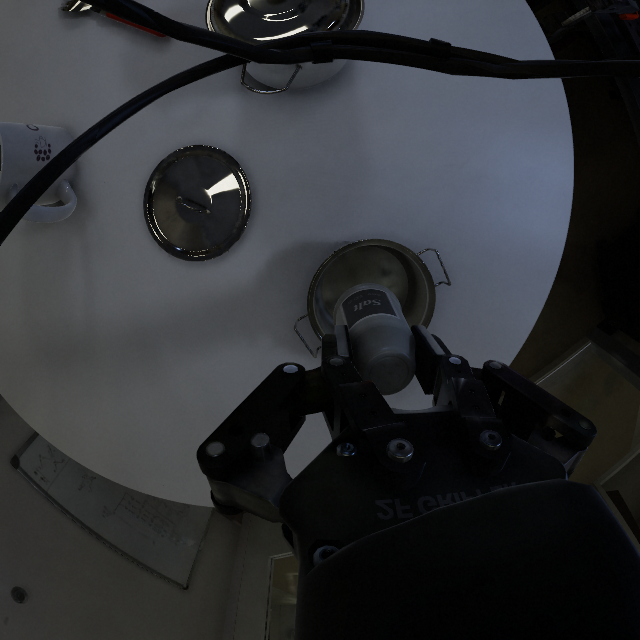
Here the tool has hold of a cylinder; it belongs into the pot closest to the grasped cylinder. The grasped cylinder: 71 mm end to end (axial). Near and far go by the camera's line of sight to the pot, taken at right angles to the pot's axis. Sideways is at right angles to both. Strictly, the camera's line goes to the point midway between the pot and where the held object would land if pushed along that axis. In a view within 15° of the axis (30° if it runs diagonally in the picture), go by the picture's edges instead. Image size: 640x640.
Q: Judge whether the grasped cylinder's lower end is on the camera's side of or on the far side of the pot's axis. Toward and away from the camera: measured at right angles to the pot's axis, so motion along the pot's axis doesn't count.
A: Camera's side
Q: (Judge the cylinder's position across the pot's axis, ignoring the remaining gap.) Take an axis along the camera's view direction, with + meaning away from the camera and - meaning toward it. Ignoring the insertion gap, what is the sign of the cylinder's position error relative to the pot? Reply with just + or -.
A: -
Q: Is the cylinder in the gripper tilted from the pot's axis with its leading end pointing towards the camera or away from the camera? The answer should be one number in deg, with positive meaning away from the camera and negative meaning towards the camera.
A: 0
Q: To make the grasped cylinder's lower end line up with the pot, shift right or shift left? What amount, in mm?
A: Right, 6.9 mm
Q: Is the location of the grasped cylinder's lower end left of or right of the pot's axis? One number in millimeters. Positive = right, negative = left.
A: -6.9
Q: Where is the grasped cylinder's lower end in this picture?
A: (367, 315)
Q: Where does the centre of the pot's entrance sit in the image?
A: (373, 305)
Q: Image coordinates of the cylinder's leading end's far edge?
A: (379, 343)
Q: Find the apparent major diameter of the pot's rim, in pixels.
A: 124 px
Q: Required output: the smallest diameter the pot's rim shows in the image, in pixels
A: 116 px
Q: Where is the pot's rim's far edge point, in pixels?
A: (394, 354)
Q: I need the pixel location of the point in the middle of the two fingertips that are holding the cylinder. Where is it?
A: (377, 340)
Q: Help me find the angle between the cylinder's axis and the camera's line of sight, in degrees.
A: 24 deg
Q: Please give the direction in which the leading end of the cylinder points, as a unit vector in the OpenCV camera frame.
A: [0.00, -0.39, 0.92]
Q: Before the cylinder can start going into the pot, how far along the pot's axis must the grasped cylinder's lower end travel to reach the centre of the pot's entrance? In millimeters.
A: 27.3 mm
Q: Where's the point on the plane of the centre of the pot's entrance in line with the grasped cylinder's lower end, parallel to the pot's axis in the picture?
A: (361, 301)
